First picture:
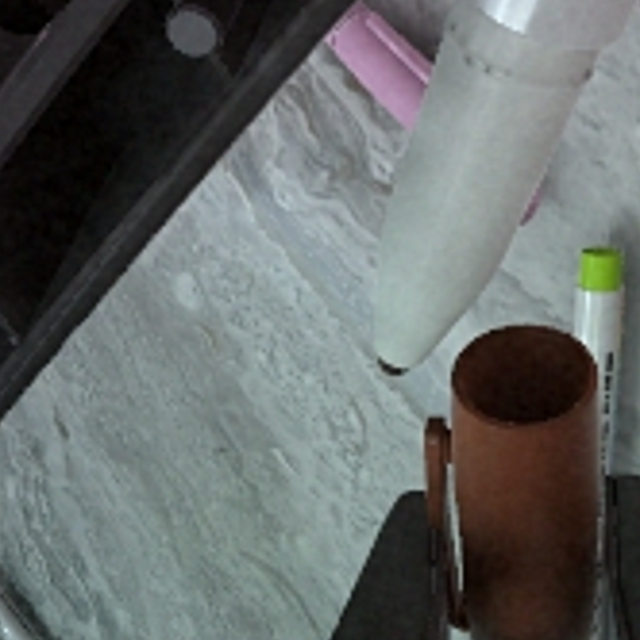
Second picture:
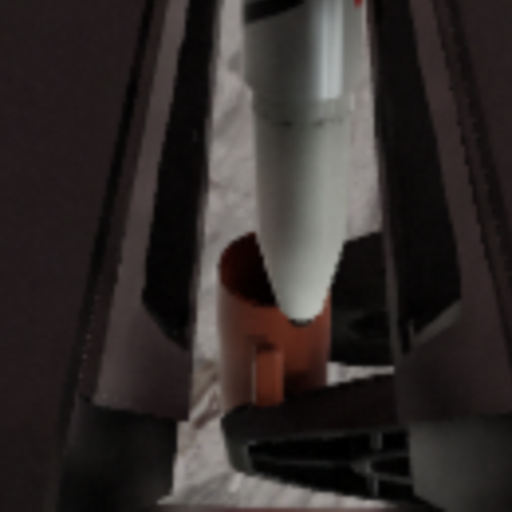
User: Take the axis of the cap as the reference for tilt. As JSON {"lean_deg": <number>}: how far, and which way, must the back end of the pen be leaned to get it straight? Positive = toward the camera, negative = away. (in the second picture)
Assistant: {"lean_deg": 20}

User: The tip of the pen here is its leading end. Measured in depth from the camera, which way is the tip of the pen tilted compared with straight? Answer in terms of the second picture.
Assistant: Toward the camera

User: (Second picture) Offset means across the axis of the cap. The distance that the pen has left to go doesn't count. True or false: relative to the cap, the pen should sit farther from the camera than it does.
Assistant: True

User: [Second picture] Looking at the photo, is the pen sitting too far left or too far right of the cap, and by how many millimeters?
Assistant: Too far right, 2.7 mm
